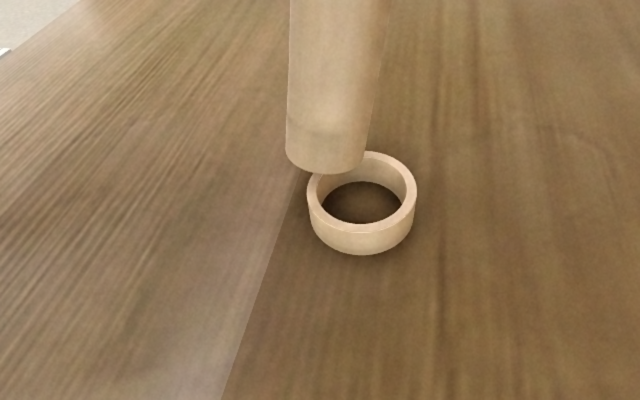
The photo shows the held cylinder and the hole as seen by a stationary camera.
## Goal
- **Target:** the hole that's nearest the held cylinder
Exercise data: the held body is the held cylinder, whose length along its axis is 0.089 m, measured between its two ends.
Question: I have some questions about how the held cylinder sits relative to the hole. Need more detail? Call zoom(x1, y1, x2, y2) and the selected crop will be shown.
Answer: zoom(210, 0, 510, 300)
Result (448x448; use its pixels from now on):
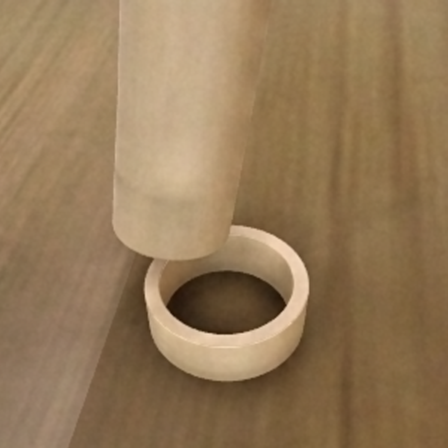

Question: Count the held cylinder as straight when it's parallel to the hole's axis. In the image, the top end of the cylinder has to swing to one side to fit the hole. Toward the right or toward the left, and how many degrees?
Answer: Toward the left, 9°

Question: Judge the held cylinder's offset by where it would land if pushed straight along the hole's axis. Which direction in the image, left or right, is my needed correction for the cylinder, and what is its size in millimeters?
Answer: Right, 12.8 mm

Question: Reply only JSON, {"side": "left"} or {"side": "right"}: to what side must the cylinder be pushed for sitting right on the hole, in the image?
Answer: {"side": "right"}

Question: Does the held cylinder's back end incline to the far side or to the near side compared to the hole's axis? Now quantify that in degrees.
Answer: 9° to the far side

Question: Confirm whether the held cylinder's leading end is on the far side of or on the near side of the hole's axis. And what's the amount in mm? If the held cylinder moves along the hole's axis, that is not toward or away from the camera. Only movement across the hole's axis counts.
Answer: 13.1 mm to the far side

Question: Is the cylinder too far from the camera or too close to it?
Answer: Too far from the camera, by 13.1 mm.
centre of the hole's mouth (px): (225, 280)
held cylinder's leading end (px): (171, 227)
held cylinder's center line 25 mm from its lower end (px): (180, 135)
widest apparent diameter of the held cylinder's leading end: 117 px
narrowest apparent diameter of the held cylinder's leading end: 65 px
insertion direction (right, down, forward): [0.08, 0.64, 0.76]
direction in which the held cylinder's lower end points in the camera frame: [-0.07, 0.75, 0.66]
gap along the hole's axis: 7.0 mm
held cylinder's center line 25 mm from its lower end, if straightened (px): (163, 144)
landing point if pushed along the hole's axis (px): (173, 246)
